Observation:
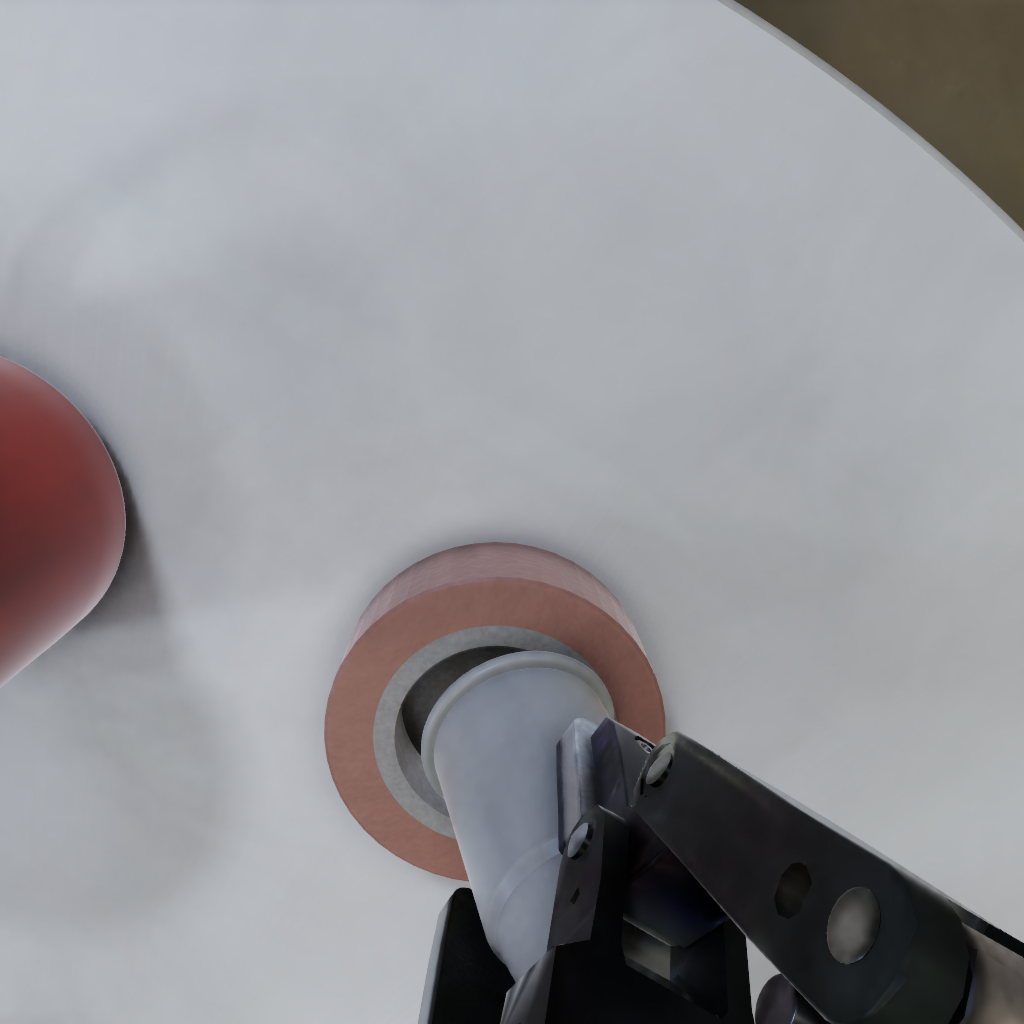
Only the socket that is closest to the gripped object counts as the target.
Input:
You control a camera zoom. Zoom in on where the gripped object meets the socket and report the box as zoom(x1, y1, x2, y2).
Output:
zoom(240, 460, 720, 940)
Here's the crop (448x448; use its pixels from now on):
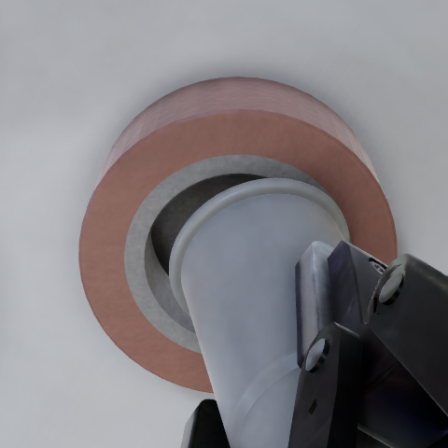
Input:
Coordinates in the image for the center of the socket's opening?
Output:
x=238, y=260
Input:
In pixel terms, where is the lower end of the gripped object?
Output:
x=258, y=252
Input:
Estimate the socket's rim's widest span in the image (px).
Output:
189
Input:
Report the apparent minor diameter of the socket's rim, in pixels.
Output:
168
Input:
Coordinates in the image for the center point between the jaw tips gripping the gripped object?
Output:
x=294, y=345
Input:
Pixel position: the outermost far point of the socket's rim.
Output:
x=242, y=342
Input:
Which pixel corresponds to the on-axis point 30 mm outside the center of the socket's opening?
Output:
x=240, y=329
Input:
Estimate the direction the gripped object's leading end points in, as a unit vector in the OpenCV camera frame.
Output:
[-0.25, -0.40, 0.88]
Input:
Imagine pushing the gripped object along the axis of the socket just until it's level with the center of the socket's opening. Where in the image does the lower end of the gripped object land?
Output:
x=257, y=239
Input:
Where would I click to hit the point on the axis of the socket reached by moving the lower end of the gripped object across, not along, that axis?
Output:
x=239, y=274
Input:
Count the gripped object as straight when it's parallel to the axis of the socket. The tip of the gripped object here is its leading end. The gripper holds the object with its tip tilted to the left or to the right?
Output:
The tip is tilted to the left.
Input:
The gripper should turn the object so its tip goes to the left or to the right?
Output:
So the tip goes to the right.
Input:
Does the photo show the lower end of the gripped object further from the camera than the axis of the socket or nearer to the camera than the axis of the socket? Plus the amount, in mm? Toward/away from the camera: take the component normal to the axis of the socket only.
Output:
6 mm nearer
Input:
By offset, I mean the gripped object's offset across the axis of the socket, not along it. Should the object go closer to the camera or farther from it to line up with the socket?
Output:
Farther
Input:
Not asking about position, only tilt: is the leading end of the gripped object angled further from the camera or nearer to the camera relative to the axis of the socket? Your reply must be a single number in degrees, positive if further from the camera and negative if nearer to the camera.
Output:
-10
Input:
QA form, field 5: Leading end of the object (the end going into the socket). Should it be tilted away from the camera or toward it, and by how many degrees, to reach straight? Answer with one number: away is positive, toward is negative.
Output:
10°
